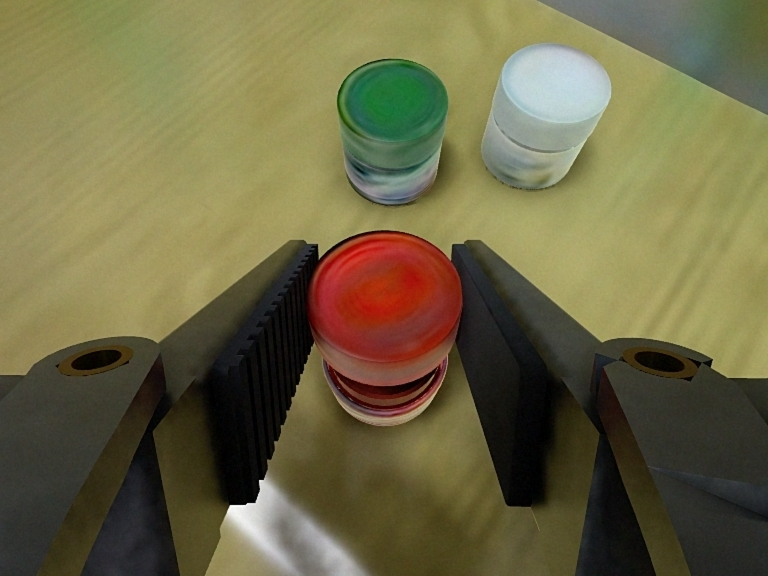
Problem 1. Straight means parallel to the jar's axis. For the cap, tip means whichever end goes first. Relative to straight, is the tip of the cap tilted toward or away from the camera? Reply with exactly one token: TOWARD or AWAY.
TOWARD

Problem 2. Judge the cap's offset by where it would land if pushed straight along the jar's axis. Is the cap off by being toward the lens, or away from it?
Away from the lens, 4 mm.

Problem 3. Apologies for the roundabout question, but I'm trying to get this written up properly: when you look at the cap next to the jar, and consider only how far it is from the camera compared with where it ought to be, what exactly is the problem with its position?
It's too far from the camera

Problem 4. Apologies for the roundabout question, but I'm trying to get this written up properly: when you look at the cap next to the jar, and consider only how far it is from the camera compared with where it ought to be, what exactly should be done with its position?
Move it closer to the camera
